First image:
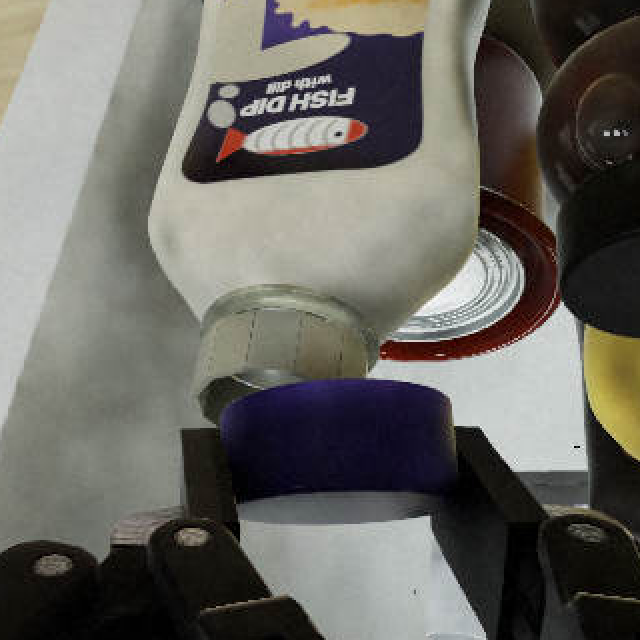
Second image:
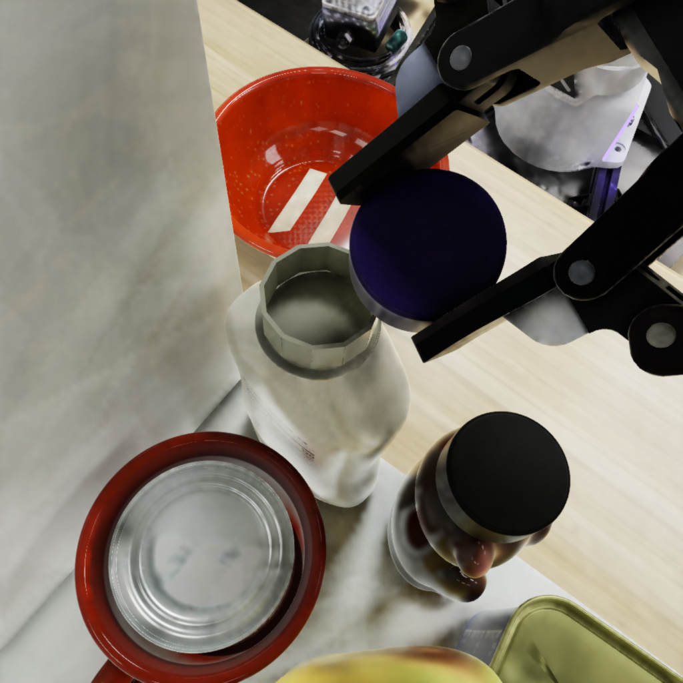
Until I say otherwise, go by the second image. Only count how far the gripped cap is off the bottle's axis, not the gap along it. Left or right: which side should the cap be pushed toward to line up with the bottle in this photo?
left

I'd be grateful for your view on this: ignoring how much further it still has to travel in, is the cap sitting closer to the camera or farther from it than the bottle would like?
farther

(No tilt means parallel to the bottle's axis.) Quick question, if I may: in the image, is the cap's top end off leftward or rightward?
It is off 2° leftward.

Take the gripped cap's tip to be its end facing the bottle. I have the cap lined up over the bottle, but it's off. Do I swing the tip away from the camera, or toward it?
Toward the camera.
